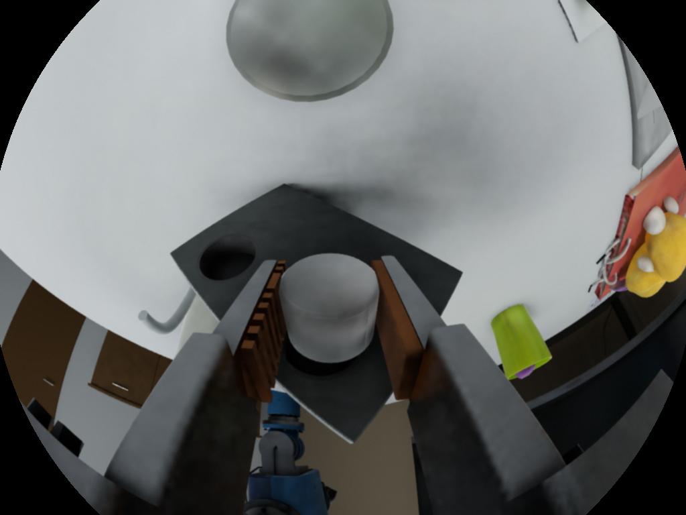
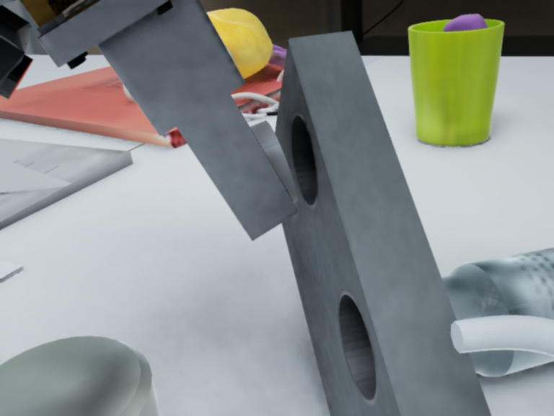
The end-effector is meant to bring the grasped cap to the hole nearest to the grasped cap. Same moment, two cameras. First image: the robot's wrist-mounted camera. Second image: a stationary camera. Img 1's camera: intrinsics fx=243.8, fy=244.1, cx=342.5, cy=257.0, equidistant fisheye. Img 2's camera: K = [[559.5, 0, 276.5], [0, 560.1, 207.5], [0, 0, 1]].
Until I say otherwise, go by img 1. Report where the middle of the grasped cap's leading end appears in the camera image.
(330, 326)
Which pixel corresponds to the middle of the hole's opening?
(320, 336)
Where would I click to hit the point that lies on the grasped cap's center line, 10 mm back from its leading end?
(329, 303)
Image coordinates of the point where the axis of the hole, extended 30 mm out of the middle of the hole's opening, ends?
(315, 277)
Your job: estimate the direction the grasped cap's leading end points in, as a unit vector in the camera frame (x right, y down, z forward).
[-0.01, 0.83, 0.55]
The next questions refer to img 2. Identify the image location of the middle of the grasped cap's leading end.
(280, 161)
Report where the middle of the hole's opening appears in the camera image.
(303, 160)
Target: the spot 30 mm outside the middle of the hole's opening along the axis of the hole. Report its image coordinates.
(203, 177)
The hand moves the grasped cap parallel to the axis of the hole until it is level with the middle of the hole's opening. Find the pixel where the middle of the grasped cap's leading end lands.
(300, 158)
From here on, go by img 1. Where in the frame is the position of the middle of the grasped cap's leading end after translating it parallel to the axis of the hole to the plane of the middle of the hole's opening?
(331, 335)
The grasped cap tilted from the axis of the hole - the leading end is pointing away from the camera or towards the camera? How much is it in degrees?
13 deg towards
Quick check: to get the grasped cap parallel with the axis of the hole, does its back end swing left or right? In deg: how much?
0 deg
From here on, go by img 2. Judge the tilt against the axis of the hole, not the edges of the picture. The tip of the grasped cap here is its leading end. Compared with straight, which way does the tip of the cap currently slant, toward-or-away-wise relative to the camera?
Toward the camera
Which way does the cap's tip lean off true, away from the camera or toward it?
Toward
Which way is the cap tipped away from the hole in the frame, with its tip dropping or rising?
rising
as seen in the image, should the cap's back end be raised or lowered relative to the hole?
it should be raised.
